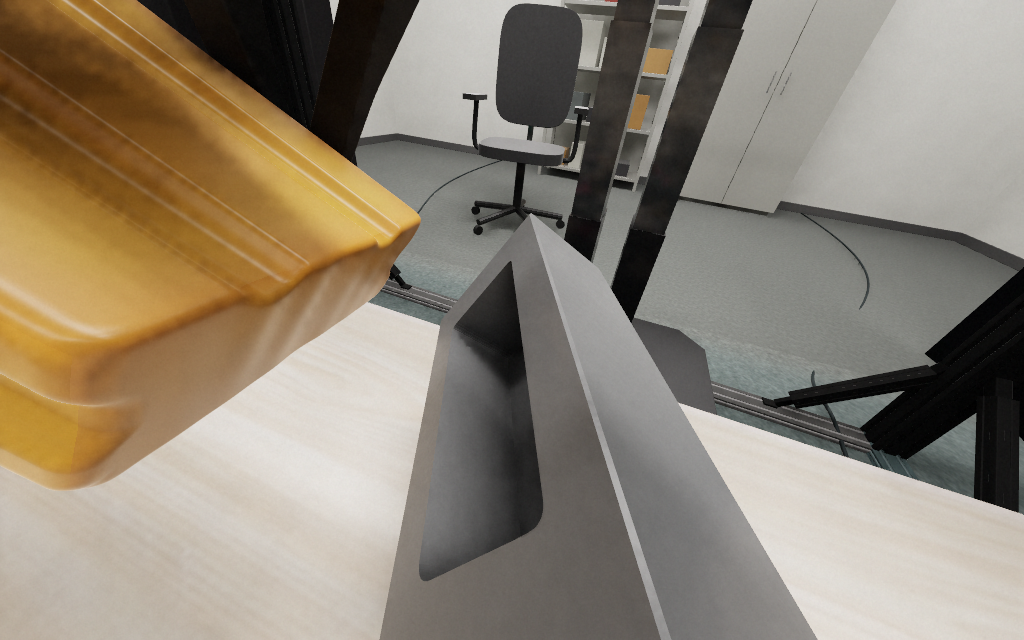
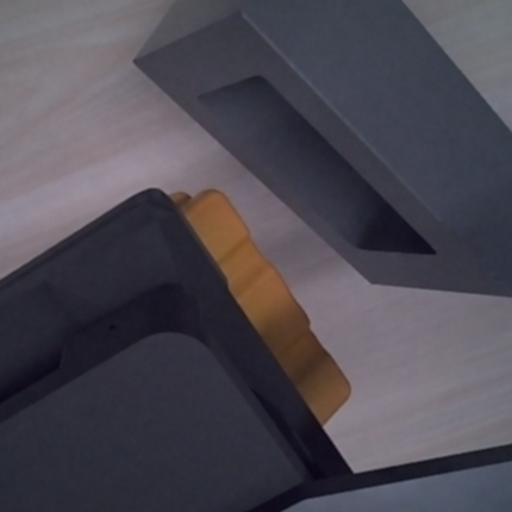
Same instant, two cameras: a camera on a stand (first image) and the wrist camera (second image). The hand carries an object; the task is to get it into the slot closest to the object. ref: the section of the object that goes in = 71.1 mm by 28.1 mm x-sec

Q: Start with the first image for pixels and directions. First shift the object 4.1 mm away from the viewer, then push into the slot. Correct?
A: Not yet. Tilt the object's tail end 8° toward the bottom of the picture and 14° toward the viewer, pivoting on its leading end. Then make that move, and guide it straight in.
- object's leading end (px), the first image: x=325, y=308
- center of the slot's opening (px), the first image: x=477, y=377
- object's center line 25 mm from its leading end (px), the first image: x=200, y=225
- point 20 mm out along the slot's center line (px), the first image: x=403, y=341
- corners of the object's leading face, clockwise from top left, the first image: x=96, y=360, x=428, y=220, x=384, y=295, x=86, y=515
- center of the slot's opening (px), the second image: x=316, y=175
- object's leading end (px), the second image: x=266, y=287
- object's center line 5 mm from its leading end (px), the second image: x=253, y=299
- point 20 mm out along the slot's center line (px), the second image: x=282, y=231
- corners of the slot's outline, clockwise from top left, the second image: x=192, y=95, x=261, y=74, x=440, y=255, x=358, y=251
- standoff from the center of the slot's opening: 36.3 mm
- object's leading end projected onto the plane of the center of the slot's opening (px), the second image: x=328, y=182
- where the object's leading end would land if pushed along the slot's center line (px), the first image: x=481, y=384
